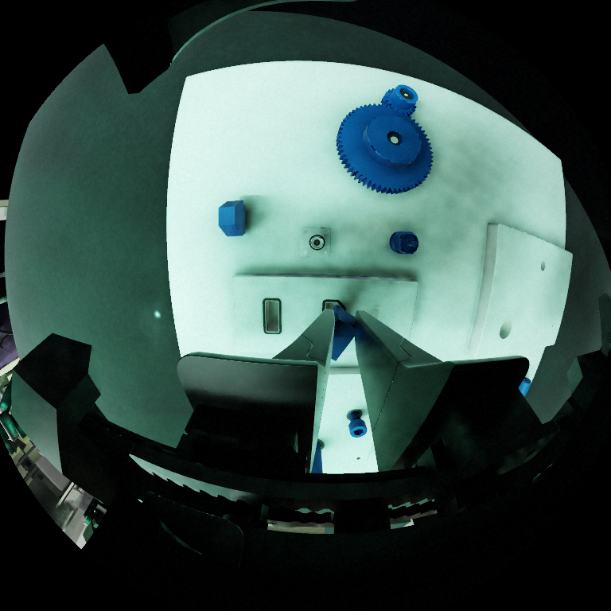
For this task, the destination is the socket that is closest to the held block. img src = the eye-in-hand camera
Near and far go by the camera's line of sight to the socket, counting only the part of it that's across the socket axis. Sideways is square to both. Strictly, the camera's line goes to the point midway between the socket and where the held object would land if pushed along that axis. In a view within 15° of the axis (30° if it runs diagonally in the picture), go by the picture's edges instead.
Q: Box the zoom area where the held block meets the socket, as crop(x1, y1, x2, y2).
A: crop(280, 270, 380, 370)
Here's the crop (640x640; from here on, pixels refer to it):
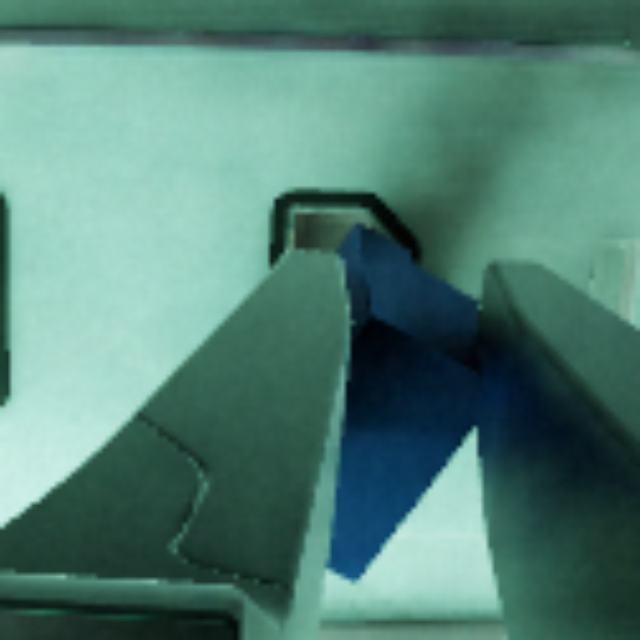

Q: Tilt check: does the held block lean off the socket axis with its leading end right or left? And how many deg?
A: right, 5.6°

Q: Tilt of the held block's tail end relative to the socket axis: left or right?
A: left

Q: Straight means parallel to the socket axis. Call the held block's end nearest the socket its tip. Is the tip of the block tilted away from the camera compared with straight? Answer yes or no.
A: no

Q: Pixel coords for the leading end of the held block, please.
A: [345, 312]

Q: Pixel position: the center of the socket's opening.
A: [341, 306]

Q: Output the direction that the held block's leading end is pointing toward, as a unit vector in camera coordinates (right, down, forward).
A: [0.06, -0.37, 0.93]

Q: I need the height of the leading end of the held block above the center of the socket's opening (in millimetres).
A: 2.9 mm

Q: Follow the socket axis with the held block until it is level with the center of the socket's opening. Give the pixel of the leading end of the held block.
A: [341, 301]

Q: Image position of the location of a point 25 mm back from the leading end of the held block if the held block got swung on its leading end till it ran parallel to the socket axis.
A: [385, 420]
